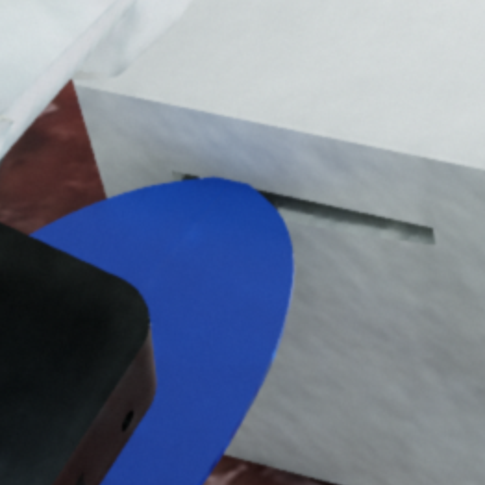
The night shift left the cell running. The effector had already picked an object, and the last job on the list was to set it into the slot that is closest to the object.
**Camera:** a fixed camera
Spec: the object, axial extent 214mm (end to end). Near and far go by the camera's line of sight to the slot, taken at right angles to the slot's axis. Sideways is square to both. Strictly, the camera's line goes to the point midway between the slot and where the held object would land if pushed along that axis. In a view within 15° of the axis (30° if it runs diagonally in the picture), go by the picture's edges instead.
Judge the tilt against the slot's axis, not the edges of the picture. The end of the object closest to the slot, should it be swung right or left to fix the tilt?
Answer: It should be swung left.
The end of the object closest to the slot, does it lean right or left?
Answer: It leans right.
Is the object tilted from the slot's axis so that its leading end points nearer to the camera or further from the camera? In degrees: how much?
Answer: further, 4.9°
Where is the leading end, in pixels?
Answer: (232, 183)
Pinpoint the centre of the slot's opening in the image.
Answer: (302, 211)
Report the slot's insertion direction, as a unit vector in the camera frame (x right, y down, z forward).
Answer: [0.47, -0.64, 0.61]
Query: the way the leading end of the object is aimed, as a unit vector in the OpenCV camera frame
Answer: [0.48, -0.56, 0.67]
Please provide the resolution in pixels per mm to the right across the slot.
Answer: 6.5
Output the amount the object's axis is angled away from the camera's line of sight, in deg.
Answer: 48.1°
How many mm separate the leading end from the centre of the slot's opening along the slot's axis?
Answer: 1.6 mm
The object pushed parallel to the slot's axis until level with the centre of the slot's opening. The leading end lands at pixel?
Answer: (236, 176)
